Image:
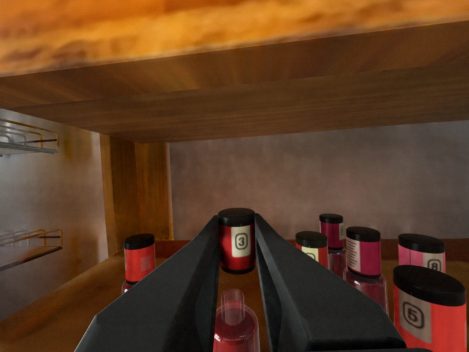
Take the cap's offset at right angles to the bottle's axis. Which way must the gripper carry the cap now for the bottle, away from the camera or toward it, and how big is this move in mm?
Toward the camera, 6.7 mm.

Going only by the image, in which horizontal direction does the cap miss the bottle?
Rightward

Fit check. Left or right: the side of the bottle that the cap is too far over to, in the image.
Right

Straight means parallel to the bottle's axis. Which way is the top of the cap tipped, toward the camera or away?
toward

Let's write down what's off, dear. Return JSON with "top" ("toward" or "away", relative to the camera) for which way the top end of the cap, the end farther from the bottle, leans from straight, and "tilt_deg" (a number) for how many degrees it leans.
{"top": "toward", "tilt_deg": 3}
